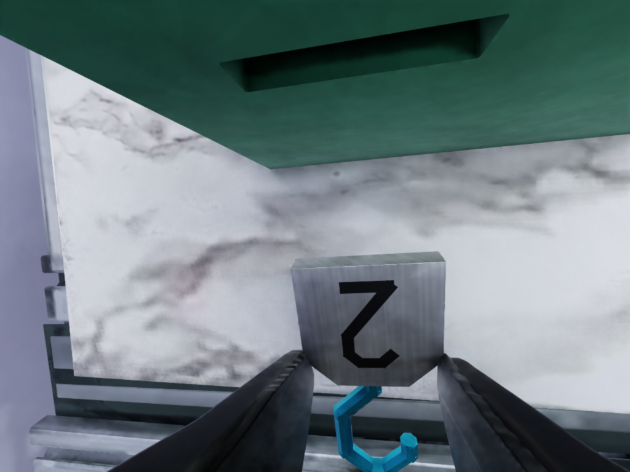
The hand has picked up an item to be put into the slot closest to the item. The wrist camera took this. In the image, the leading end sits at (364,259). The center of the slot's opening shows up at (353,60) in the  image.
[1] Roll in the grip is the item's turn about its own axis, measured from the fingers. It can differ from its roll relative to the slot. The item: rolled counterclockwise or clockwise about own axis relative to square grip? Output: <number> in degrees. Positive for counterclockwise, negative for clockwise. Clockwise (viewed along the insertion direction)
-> -2

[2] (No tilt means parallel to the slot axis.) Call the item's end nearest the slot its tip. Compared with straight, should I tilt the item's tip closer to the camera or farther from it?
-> Farther from the camera.

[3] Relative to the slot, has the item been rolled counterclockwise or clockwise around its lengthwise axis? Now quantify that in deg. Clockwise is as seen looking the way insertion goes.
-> 1 degree clockwise

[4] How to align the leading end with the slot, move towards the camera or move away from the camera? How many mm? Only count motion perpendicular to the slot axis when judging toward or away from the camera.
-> 22 mm towards

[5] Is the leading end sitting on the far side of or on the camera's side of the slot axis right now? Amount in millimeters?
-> 22 mm to the far side
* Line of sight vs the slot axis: 63 degrees
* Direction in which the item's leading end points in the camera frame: [-0.11, -0.95, -0.30]
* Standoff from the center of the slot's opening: 33 mm
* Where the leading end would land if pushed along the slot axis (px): (356,112)
